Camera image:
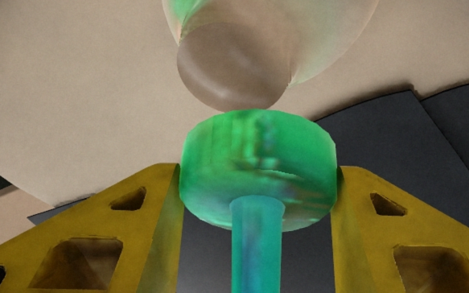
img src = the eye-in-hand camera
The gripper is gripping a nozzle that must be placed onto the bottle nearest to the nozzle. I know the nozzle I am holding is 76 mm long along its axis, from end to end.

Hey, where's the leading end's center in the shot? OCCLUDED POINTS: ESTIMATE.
[259, 151]
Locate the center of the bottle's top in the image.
[231, 72]
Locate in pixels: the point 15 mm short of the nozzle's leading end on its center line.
[256, 217]
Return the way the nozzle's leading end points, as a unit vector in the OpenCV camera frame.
[0.04, -0.83, 0.56]
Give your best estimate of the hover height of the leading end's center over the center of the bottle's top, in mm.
10.6 mm
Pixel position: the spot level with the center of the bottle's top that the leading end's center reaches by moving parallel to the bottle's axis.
[268, 118]
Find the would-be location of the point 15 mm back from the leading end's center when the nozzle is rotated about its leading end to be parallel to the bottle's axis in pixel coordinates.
[244, 207]
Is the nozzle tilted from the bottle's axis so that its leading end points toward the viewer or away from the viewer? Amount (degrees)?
toward, 10°
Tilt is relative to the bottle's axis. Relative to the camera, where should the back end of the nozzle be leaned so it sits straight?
Toward the camera
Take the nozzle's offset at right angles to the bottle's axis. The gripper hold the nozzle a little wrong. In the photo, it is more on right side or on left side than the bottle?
Right side
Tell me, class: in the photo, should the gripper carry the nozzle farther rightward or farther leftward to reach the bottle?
It should carry it farther leftward.
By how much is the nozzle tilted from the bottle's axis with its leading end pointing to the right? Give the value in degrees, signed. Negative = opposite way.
-12
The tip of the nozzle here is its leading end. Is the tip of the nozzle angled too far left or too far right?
Too far left
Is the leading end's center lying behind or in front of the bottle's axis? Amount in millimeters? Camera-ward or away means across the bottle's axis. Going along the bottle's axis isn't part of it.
behind, 9.3 mm
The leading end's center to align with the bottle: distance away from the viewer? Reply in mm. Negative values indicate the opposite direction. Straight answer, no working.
-9.3
